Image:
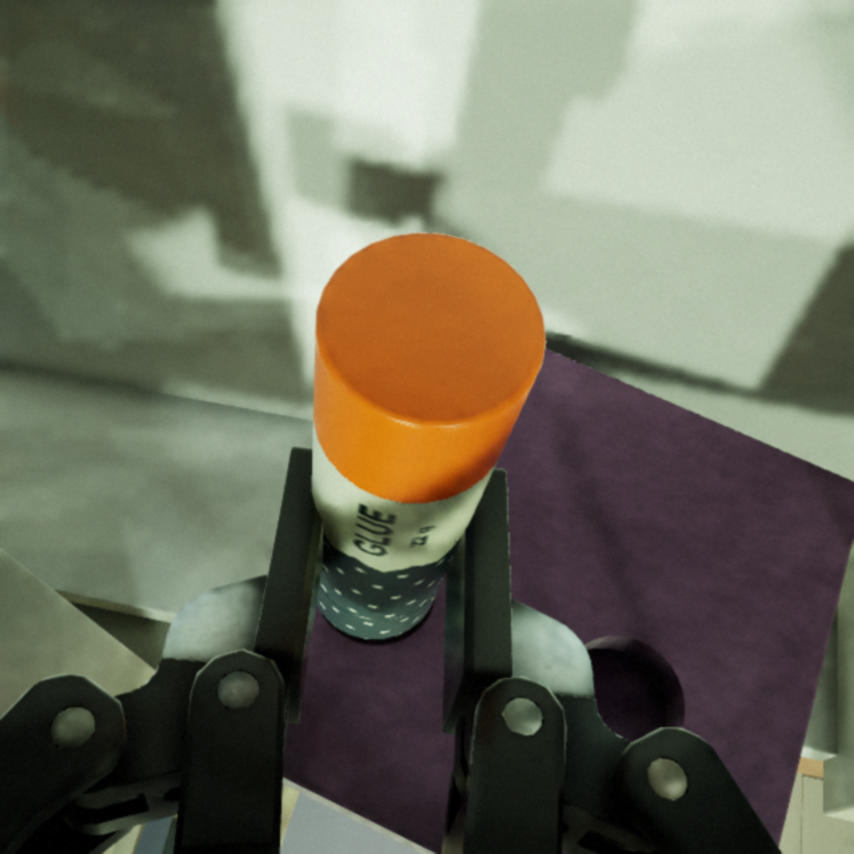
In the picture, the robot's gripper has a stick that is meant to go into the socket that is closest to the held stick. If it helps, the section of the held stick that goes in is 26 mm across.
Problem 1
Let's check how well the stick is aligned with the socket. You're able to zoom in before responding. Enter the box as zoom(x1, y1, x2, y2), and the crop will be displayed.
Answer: zoom(180, 250, 650, 720)
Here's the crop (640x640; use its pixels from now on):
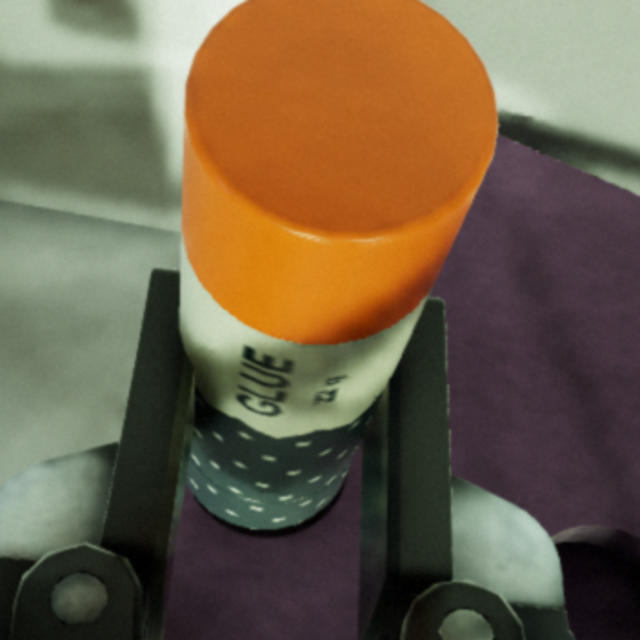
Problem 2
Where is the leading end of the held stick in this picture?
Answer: (264, 444)
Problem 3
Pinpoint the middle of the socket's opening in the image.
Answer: (267, 453)
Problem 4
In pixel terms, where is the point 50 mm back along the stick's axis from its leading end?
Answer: (289, 310)
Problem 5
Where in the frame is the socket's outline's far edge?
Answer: (279, 375)
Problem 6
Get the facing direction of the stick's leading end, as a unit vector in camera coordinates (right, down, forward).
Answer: [-0.11, 0.45, 0.89]
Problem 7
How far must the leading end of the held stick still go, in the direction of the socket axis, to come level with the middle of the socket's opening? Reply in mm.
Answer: 17.3 mm
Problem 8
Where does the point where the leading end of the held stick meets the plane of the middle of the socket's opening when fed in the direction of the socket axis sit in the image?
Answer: (259, 475)
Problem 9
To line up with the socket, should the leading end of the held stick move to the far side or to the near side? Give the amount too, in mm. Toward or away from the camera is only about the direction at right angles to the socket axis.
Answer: far side, 3.7 mm
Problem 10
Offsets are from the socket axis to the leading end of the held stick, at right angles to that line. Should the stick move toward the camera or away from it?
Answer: away
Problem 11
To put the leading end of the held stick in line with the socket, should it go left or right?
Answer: right
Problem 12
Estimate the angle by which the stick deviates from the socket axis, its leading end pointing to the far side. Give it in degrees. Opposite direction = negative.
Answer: -1
